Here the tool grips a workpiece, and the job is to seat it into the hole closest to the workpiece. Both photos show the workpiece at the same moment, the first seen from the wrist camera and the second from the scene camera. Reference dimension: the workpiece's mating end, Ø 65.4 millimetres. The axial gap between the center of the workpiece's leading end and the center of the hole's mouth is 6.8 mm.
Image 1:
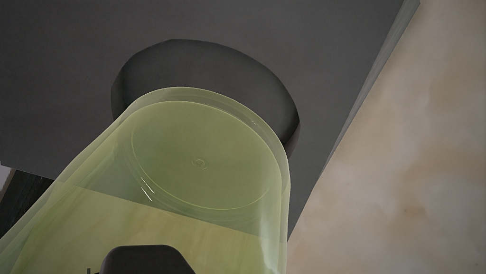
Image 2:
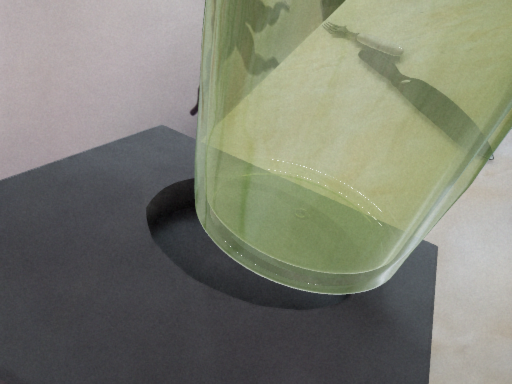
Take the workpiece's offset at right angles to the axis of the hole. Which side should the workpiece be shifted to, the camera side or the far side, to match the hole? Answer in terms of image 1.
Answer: The camera side, 9.5 mm.
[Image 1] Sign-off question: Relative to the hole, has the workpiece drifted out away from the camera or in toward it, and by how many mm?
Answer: Out away from the camera, 9.5 mm
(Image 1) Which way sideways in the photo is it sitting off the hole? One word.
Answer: right
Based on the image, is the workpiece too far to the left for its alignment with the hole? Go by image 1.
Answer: No
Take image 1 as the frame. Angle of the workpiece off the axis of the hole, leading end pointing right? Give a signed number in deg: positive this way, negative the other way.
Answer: 4
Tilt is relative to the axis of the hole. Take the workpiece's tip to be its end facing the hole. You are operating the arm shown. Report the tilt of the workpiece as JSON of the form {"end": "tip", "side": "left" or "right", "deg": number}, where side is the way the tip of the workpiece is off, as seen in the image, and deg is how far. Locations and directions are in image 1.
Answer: {"end": "tip", "side": "right", "deg": 4}
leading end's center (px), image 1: (202, 156)
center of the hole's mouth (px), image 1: (203, 122)
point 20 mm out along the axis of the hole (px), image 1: (189, 162)
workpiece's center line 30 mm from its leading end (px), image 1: (174, 221)
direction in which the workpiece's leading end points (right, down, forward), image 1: [0.24, -0.64, 0.73]
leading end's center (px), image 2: (297, 221)
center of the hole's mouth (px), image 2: (258, 230)
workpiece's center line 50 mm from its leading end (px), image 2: (357, 58)
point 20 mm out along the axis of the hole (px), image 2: (277, 173)
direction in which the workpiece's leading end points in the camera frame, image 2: [-0.25, 0.83, 0.50]
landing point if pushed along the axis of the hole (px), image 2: (290, 240)
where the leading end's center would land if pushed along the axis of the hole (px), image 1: (206, 143)
